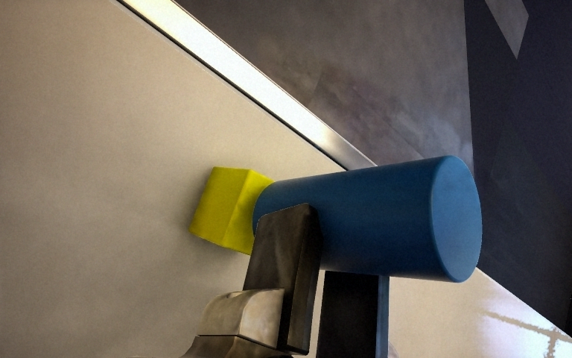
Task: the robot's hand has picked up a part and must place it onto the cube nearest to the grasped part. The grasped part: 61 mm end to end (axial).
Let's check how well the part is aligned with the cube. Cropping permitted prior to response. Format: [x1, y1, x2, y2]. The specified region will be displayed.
[210, 28, 540, 358]
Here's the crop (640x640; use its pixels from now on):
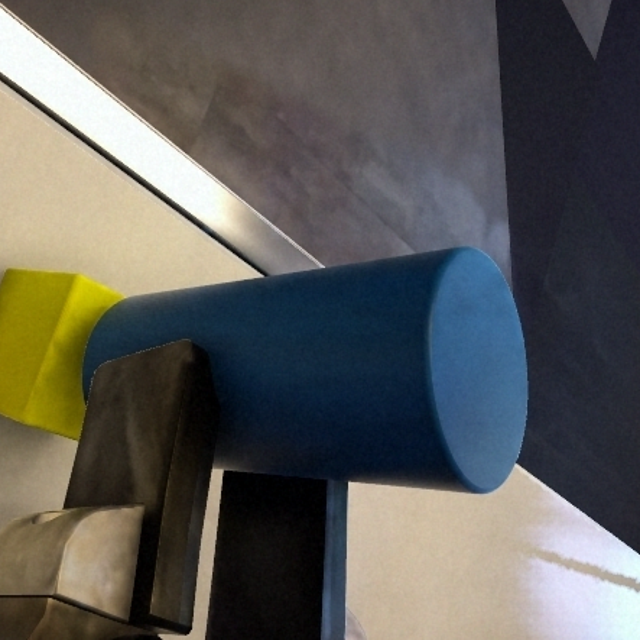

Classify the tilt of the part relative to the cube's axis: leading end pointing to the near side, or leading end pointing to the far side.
near side

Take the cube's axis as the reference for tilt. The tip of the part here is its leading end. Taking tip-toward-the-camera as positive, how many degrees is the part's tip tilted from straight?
3 degrees

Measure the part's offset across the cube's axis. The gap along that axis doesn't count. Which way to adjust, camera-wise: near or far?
Near.

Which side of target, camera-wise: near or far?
Far.

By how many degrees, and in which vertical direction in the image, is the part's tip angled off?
10° down
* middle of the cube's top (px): (110, 370)
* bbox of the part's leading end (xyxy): [80, 295, 199, 461]
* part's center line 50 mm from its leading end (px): (404, 373)
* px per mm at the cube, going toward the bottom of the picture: 5.4
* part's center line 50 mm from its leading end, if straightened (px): (385, 434)
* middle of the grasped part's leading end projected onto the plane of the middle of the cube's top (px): (125, 372)
